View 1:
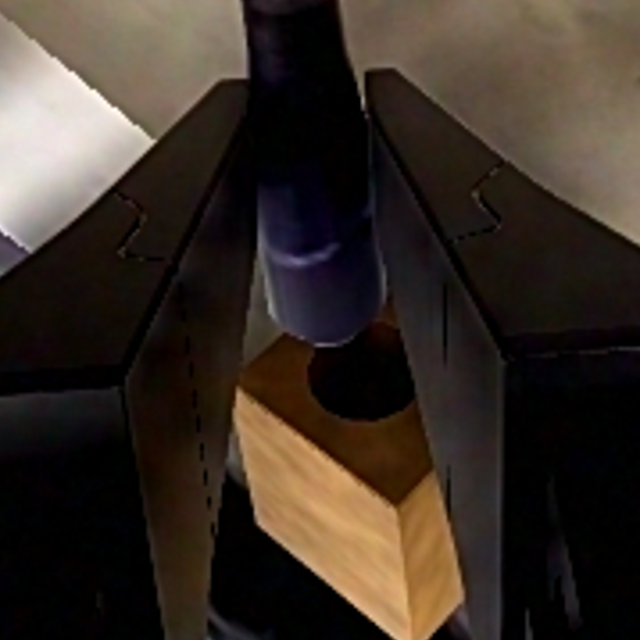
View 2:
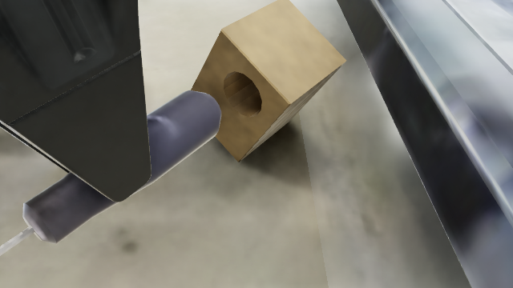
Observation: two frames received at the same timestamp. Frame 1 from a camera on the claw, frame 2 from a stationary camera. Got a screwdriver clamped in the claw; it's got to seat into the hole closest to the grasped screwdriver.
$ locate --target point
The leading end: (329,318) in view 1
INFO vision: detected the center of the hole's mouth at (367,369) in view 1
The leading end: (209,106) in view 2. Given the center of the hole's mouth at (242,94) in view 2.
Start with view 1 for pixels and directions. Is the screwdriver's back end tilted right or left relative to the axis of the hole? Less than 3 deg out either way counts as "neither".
neither

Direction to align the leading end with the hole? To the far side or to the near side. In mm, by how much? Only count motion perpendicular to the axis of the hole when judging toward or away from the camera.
4.9 mm to the far side

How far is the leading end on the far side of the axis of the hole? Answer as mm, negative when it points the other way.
-4.9

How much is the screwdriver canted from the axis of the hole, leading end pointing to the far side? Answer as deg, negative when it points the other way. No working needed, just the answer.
-2

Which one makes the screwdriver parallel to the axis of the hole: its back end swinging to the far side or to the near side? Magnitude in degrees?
2 deg to the near side

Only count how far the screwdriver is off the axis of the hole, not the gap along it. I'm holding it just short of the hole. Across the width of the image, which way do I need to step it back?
To the right.

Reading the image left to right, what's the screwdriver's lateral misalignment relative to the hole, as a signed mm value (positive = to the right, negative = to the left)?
-4.1 mm

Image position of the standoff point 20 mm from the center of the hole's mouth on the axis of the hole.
(354,274)

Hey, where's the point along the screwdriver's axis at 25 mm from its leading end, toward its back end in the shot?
(313,180)

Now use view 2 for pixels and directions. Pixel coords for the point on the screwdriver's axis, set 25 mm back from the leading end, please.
(145,151)

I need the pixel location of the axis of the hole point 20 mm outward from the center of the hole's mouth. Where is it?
(200,123)

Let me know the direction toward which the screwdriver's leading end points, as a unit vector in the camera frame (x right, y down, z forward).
[0.63, -0.53, 0.57]

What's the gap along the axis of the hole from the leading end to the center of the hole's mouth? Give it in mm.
17.6 mm

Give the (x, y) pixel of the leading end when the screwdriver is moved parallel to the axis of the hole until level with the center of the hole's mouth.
(247,82)

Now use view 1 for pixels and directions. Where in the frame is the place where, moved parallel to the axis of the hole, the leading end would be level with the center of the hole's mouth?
(341,402)
